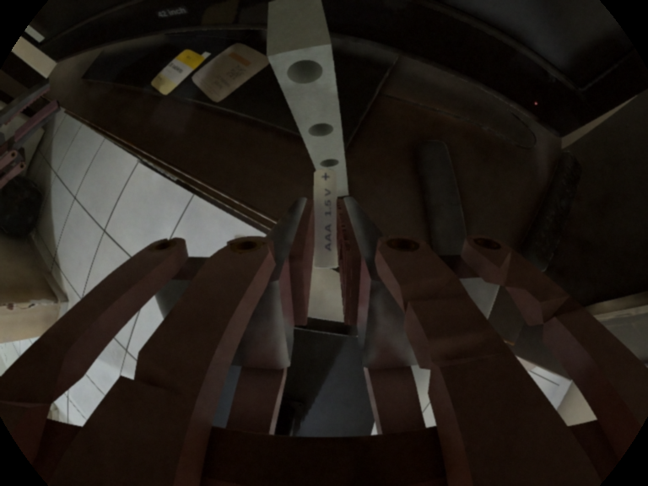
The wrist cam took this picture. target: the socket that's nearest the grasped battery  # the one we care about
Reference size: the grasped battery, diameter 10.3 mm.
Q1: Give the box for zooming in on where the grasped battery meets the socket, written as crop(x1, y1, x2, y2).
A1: crop(230, 100, 390, 260)
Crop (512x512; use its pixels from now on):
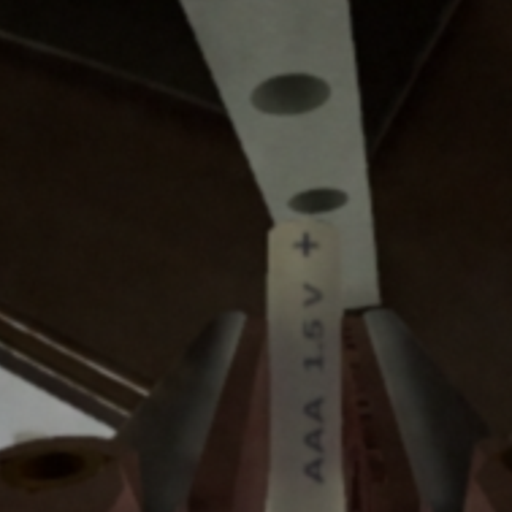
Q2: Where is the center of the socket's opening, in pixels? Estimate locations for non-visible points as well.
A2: (290, 95)
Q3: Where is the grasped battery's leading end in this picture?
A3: (304, 224)
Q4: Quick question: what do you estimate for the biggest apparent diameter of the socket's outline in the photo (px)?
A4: 81
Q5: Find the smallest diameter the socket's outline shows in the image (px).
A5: 41
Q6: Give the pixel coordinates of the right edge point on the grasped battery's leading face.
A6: (340, 224)
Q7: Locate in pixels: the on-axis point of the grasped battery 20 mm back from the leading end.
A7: (305, 359)
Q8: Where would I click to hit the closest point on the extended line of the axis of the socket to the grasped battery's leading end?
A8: (305, 217)
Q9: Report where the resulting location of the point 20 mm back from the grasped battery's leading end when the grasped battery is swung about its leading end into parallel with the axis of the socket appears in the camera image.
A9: (320, 359)
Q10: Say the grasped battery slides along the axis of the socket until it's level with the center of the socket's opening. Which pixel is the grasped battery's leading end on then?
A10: (289, 104)
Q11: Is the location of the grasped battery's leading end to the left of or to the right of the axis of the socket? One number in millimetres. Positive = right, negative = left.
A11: -0.3
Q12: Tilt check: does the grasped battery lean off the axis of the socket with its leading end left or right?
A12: right
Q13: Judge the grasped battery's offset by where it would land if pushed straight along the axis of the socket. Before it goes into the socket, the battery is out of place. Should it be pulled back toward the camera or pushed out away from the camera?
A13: Pulled back
